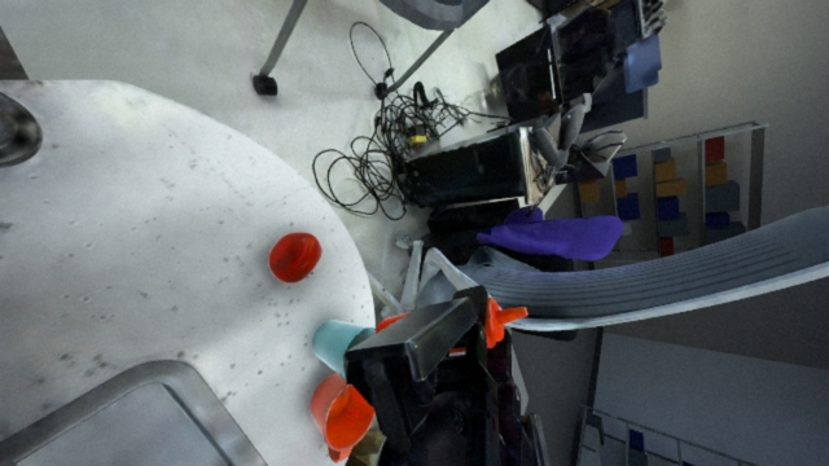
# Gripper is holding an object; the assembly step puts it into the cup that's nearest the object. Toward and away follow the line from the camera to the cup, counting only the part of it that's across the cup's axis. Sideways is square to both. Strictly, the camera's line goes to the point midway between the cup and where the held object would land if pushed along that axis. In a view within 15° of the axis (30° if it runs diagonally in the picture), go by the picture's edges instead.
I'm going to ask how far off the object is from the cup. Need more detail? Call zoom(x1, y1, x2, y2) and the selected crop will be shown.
zoom(240, 140, 550, 450)
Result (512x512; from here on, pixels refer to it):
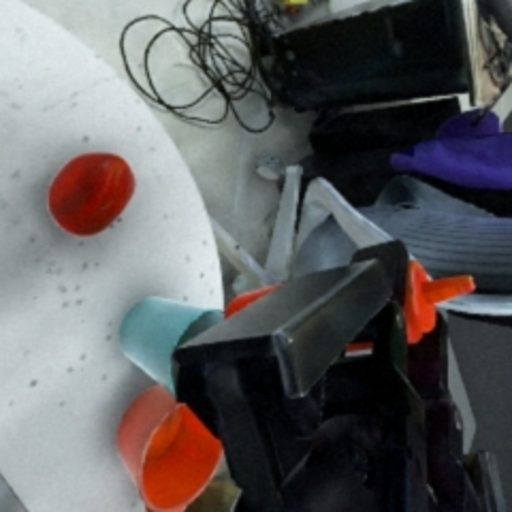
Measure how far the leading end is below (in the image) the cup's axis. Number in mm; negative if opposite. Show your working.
Leading end at (244, 329), cup at (208, 357)
Gap along the axis ≈ 24.4 mm
Pushed straight in, it lands at (214, 319)
Its miss has a component of 37.4 px toward the top of the picture
Scale that way ≈ 2.08 px/mm
Offset = 37.4 / 2.08 = 18.0 mm
Final answer: -18.0
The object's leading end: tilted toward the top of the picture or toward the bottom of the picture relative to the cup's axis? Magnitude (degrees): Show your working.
Leading end at (244, 329)
50 mm back along its center line: (331, 320)
If it were straight, that would be at (324, 357)
The difference has a component of 38.4 px toward the top of the picture
At about 2.51 px/mm, that's 38.4 / 2.51 = 15.3 mm
Its rear end leans asin(15.3 / 50) = 18° that way, so its leading end points toward the bottom of the picture
Final answer: Down, 18 degrees
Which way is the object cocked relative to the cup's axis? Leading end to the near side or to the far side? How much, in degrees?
Near side, 2 degrees
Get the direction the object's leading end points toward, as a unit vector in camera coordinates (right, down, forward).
[-0.82, 0.30, 0.49]
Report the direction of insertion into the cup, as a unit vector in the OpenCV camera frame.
[-0.73, 0.06, 0.68]
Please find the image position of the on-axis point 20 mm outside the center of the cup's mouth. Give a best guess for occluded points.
(233, 368)
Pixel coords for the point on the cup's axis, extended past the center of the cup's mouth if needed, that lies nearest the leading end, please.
(238, 371)
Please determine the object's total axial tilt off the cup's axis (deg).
18 degrees
